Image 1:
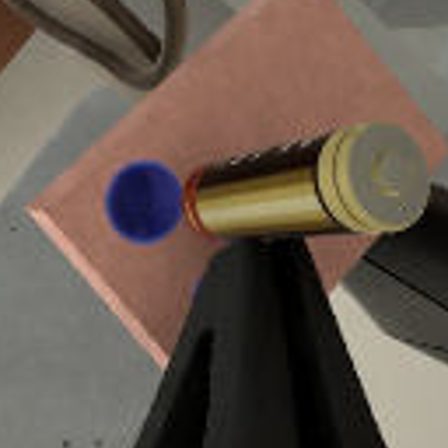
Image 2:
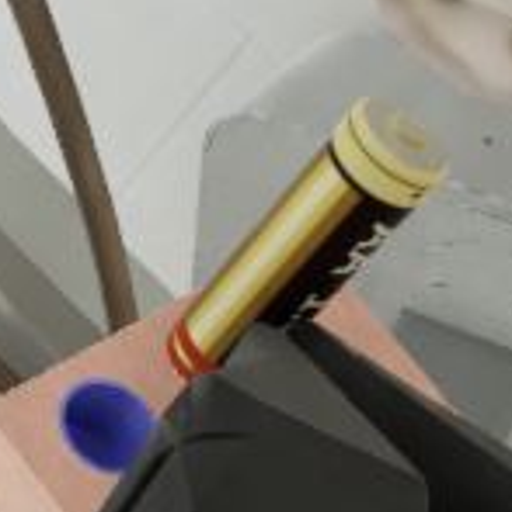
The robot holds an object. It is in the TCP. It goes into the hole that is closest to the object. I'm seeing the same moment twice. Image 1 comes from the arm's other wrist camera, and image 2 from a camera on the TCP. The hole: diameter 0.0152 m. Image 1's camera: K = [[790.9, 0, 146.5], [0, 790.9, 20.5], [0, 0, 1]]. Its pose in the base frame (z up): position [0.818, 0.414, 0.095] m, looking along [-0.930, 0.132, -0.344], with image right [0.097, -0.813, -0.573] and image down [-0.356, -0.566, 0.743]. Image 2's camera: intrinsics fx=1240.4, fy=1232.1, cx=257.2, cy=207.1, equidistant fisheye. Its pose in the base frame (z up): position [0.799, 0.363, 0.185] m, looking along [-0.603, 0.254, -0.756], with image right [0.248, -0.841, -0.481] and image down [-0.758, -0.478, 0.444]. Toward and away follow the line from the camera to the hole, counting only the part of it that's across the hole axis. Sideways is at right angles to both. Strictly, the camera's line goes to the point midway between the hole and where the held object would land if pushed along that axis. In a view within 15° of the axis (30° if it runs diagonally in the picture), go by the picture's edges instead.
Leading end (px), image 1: x=214, y=202

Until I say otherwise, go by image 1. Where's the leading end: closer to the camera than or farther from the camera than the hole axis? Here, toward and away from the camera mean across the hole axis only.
Farther
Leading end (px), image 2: x=206, y=361
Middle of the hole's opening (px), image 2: x=109, y=426
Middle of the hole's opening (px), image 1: x=145, y=201

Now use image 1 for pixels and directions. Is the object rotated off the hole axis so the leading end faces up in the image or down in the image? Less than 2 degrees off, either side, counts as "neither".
Down

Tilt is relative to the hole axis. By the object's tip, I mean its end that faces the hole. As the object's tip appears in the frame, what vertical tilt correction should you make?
Tip tilted up
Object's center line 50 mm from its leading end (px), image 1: x=396, y=172
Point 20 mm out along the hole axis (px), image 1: x=181, y=206

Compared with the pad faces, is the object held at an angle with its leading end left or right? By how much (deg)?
Left, 3 degrees
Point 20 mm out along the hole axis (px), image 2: x=165, y=363
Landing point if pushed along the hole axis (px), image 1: x=170, y=197
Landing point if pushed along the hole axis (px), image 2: x=142, y=429
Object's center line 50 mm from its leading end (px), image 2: x=411, y=127
